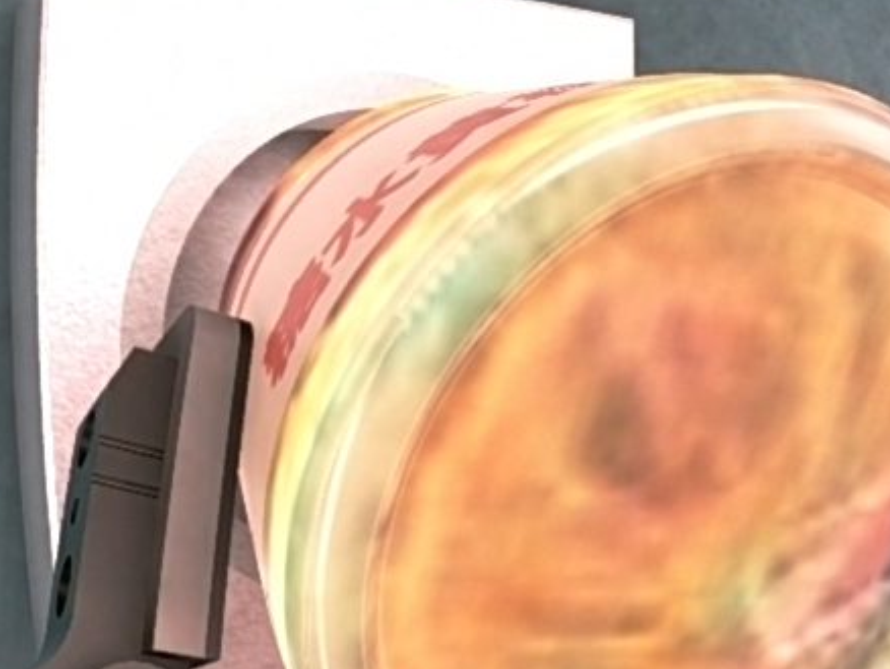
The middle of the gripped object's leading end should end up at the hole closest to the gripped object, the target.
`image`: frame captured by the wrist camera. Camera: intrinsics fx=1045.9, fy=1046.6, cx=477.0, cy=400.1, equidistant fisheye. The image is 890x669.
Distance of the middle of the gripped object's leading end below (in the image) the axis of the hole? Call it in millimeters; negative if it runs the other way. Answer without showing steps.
-1.3
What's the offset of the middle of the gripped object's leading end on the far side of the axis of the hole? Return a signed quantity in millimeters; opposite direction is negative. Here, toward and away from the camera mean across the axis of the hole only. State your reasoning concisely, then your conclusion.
Leading end at x=459, y=339, hole at x=388, y=340
Gap along the axis ≈ 36.8 mm
Pushed straight in, it lands at x=353, y=329
Its miss has a component of 36.4 px to the near side
Scale that way ≈ 4.96 px/mm
Offset = 36.4 / 4.96 = 7.3 mm
So: -7.3
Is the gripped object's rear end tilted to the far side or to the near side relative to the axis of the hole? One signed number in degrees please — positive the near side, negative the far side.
5
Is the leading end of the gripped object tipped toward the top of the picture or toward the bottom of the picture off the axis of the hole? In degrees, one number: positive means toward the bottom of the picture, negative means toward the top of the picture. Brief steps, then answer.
Leading end at x=459, y=339
50 mm back along its center line: x=642, y=473
If it were straight, that would be at x=697, y=363
The difference has a component of 114.8 px toward the bottom of the picture
At about 9.21 px/mm, that's 114.8 / 9.21 = 12.5 mm
Its rear end leans asin(12.5 / 50) = 14° that way, so its leading end points toward the top of the picture
So: -14
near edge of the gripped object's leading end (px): x=216, y=308
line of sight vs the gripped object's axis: 29°
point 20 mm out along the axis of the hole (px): x=444, y=346
